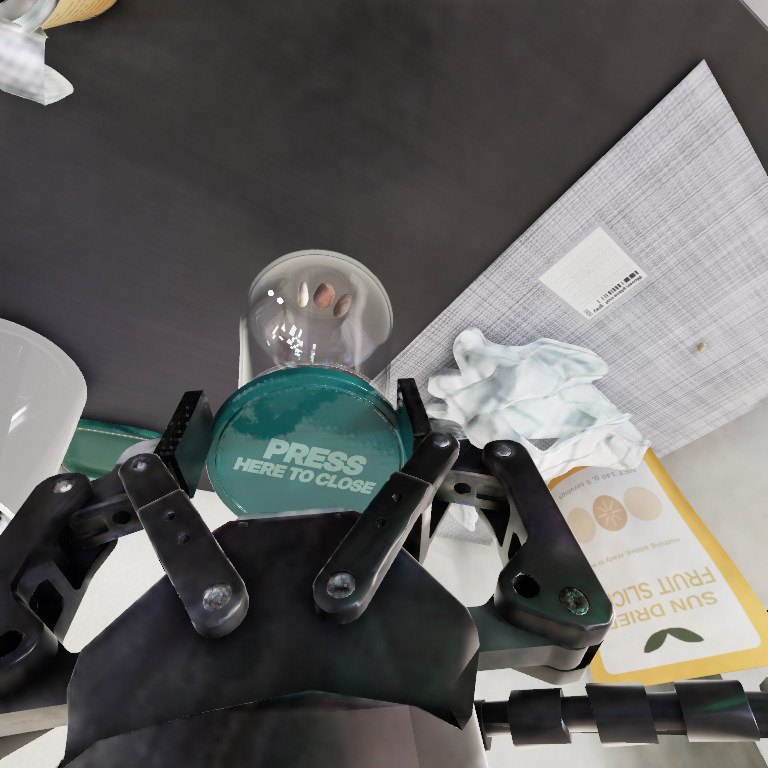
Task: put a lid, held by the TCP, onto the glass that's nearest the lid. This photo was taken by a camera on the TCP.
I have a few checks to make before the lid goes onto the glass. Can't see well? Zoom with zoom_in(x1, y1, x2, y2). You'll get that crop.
zoom_in(140, 270, 490, 620)
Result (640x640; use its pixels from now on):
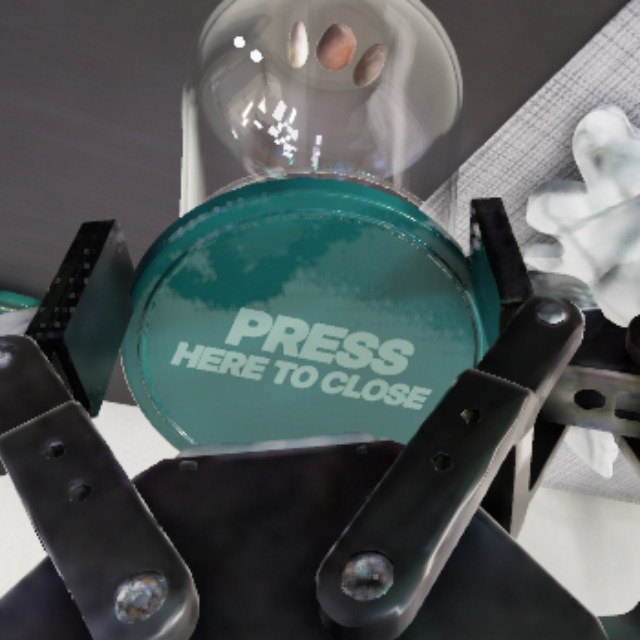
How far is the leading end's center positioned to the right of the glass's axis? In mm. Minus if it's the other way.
-0.5
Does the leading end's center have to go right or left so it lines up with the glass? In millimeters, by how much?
right, 0.5 mm
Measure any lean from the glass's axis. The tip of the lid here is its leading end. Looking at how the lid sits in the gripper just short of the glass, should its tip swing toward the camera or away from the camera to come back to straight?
Its tip should swing 19° toward the camera.
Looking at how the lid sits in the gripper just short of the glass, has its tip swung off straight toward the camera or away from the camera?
Its tip has swung 19° away from the camera.
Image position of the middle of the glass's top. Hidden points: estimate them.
(318, 267)
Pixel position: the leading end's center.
(312, 341)
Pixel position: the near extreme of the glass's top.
(325, 167)
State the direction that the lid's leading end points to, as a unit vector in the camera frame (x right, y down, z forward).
[-0.11, -0.45, 0.89]
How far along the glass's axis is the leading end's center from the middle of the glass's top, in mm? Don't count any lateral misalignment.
23.9 mm
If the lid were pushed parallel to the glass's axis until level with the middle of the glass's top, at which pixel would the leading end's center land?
(317, 266)
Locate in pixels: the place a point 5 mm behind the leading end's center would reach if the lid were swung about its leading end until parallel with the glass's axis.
(311, 359)
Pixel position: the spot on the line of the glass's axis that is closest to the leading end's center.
(314, 342)
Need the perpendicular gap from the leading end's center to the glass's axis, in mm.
0.6 mm
